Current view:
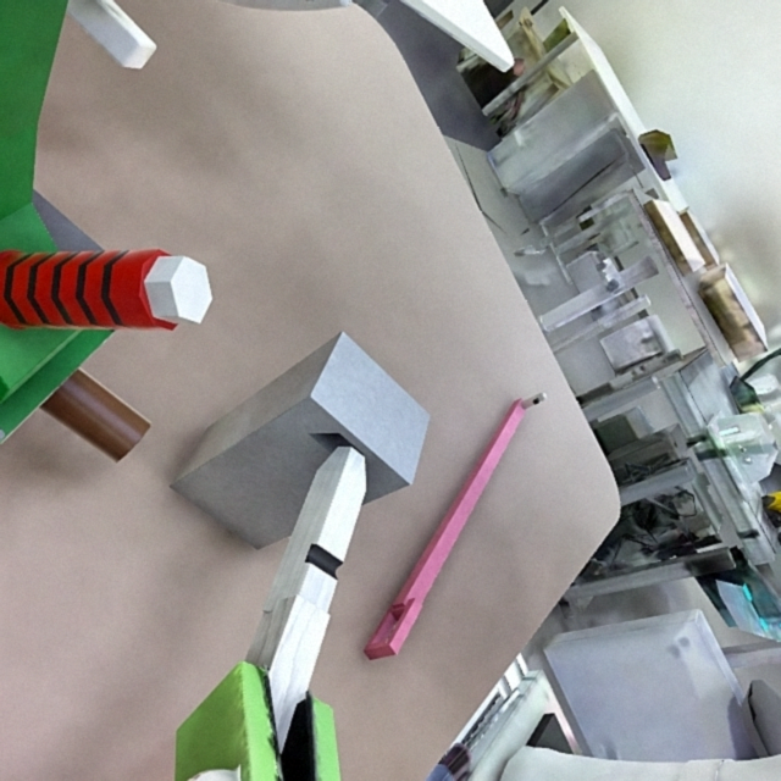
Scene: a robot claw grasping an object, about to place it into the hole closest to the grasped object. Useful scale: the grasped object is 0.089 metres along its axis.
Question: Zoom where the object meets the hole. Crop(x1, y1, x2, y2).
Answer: crop(250, 380, 440, 570)
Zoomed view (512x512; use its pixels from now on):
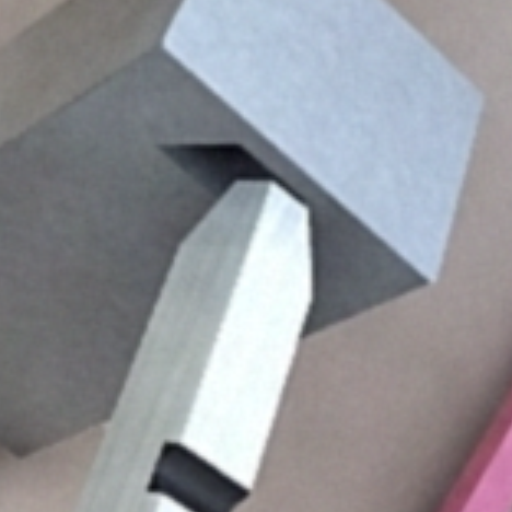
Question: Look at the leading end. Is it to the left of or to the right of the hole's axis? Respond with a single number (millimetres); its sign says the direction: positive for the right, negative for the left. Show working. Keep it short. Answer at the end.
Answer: Leading end at [273, 193], hole at [231, 174]
Gap along the axis ≈ 2.0 mm
Pushed straight in, it lands at [277, 182]
Its miss has a component of 46.0 px to the right
Scale that way ≈ 7.92 px/mm
Offset = 46.0 / 7.92 = 5.8 mm
Answer: +5.8
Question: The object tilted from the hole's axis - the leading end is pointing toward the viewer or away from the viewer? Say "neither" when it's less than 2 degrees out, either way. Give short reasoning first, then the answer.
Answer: Leading end at [273, 193]
30 mm back along its center line: [200, 400]
If it were straight, that would be at [198, 390]
The difference has a component of 8.9 px away from the viewer
At about 4.89 px/mm, that's 8.9 / 4.89 = 1.8 mm
Its tail end leans asin(1.8 / 30) = 3° that way, so its leading end points toward the viewer
Answer: toward
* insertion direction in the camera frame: [0.23, -0.65, 0.72]
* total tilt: 4 degrees
